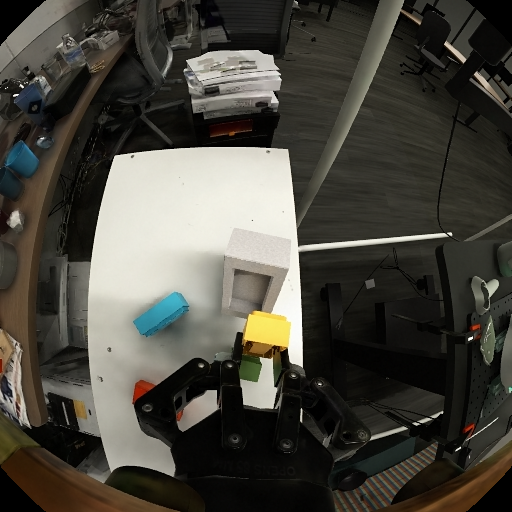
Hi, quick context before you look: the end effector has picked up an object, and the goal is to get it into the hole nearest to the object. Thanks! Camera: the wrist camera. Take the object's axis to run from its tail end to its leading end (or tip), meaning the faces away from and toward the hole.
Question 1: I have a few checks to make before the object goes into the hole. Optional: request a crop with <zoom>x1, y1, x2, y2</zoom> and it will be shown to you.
<zoom>200, 220, 350, 370</zoom>
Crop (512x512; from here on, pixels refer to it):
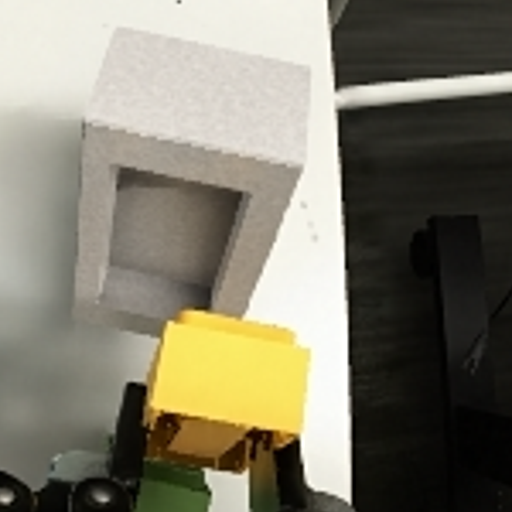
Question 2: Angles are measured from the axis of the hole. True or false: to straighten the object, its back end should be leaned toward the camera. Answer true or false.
true
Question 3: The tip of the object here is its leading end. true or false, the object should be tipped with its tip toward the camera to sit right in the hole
false
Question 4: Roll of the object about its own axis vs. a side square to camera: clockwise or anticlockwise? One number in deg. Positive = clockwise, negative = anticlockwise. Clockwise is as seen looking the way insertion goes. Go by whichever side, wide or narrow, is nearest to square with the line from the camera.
7
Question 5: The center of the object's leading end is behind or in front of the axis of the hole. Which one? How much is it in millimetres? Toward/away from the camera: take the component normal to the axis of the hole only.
9.6 mm behind
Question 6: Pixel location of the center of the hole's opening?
(164, 257)
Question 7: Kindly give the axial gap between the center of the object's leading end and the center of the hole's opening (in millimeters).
20.3
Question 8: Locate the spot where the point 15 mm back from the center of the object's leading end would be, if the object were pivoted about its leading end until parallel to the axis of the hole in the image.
(209, 409)
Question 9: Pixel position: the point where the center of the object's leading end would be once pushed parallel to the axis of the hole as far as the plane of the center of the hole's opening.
(227, 288)
